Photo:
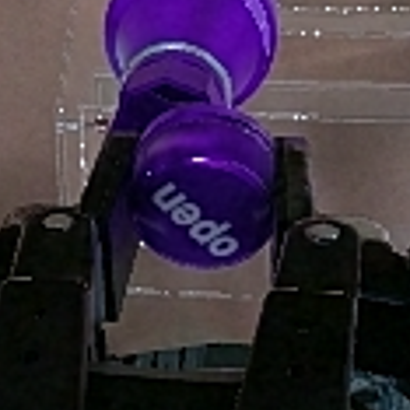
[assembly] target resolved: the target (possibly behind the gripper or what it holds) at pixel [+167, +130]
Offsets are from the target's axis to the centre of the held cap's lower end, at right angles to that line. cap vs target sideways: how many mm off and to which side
9.4 mm, right
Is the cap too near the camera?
No
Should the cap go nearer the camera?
Yes
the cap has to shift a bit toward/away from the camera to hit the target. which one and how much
toward, 2.2 mm
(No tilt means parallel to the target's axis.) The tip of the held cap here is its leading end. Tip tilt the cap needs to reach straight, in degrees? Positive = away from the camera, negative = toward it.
+8°
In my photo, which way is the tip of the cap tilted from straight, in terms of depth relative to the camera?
Toward the camera
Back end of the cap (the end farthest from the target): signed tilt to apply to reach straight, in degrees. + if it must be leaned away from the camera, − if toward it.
-8°
